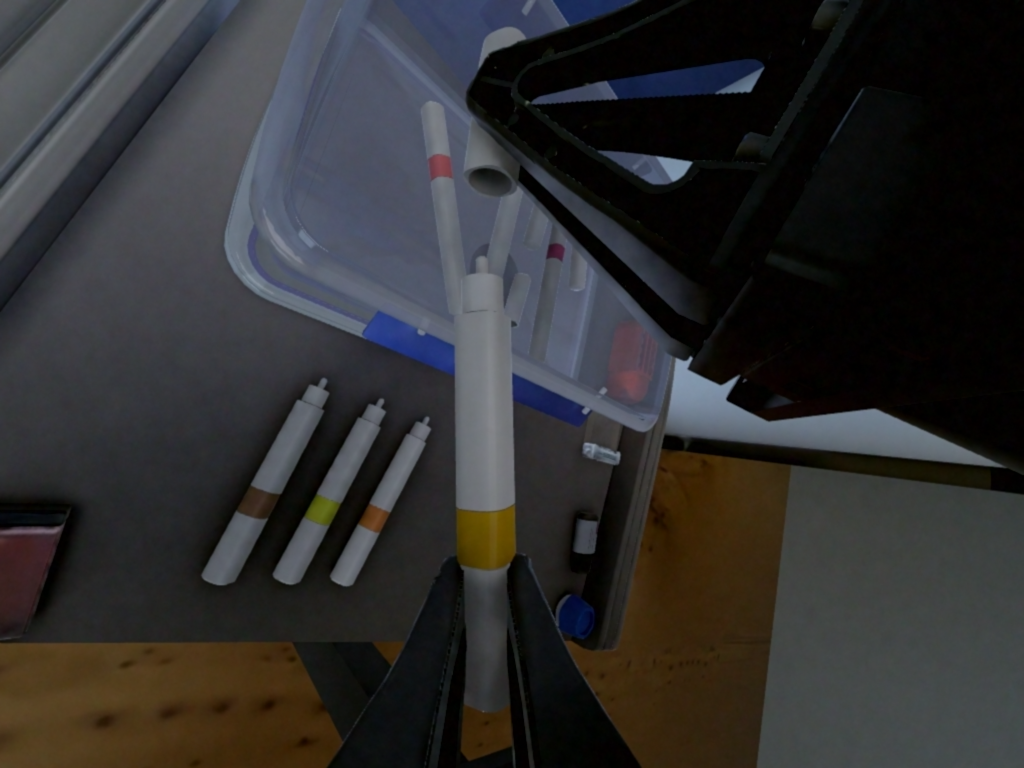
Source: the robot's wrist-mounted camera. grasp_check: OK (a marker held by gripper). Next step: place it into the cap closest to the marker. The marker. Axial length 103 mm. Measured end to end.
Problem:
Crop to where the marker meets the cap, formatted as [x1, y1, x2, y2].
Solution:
[340, 120, 630, 410]
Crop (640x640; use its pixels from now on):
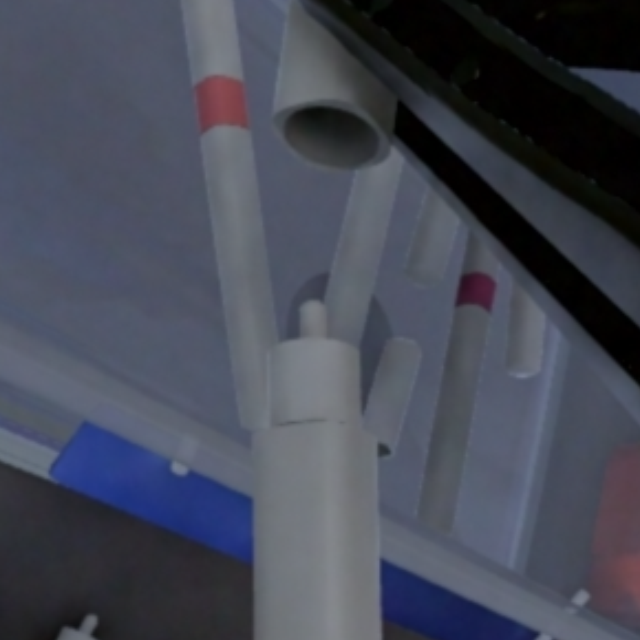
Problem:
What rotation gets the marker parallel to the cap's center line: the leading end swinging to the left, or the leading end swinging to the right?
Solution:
Right
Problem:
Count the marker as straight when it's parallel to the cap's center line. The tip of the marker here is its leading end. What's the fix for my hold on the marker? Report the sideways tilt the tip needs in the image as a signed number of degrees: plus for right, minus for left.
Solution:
8°
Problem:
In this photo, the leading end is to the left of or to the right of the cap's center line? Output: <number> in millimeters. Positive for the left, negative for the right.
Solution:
-0.4
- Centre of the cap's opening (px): [331, 138]
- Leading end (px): [312, 300]
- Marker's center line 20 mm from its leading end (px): [315, 476]
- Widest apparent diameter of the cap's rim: 99 px
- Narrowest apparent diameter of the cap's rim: 58 px
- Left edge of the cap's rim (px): [282, 128]
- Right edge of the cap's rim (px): [380, 147]
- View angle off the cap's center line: 58°
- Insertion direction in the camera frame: [0.12, -0.99, 0.10]
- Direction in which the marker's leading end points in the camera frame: [-0.02, -1.00, 0.08]
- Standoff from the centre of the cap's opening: 19.0 mm
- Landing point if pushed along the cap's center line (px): [334, 142]
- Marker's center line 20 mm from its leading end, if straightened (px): [288, 474]
